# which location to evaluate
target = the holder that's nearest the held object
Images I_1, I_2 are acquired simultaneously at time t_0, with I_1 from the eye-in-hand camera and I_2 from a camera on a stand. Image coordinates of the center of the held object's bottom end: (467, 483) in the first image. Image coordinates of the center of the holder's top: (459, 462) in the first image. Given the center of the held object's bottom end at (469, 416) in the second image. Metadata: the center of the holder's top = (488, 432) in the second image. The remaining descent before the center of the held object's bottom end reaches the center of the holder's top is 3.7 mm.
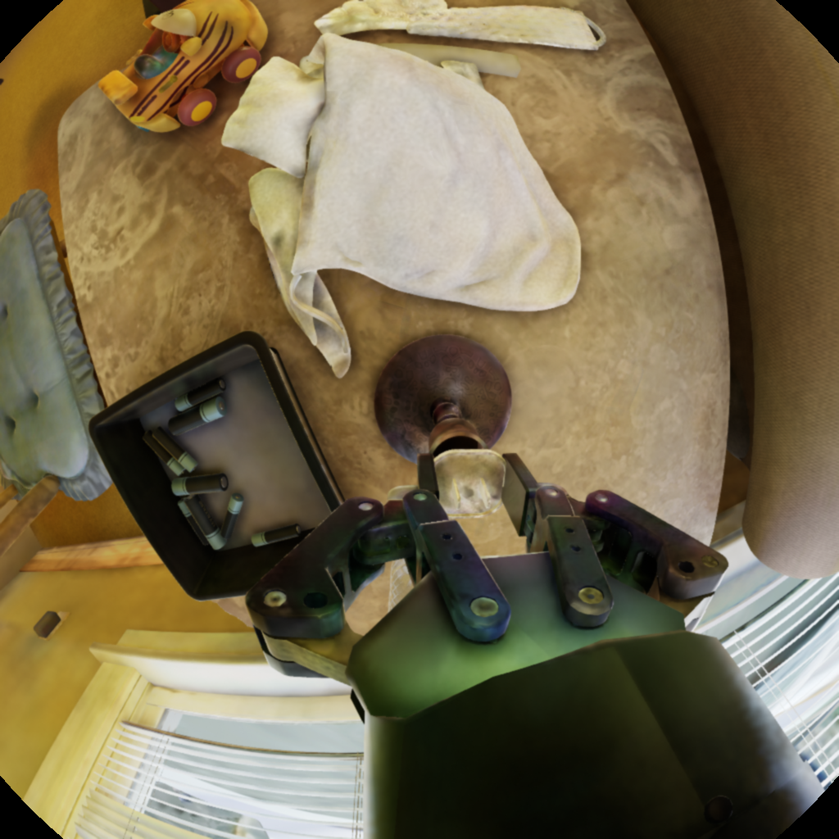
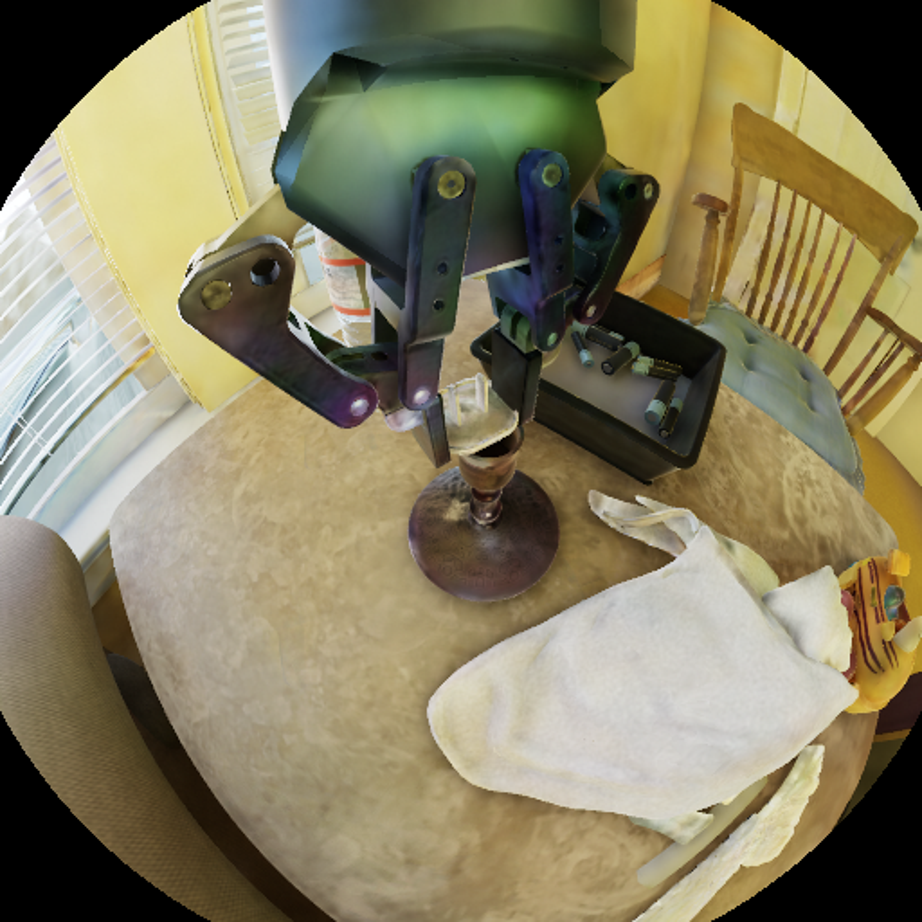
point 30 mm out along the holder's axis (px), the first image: (467, 495)
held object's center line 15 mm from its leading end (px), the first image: (472, 499)
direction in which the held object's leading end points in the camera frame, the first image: [-0.04, -0.32, 0.95]
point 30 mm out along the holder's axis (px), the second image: (490, 376)
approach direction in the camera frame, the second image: [0.03, 0.57, 0.82]
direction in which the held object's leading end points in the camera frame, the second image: [0.05, 0.56, 0.83]
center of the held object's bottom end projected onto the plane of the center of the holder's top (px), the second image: (469, 422)
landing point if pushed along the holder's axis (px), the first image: (465, 479)

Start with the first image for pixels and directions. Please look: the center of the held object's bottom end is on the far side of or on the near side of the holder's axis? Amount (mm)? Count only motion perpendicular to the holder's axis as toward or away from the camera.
far side, 9.4 mm

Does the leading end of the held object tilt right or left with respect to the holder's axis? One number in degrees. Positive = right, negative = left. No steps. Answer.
-1
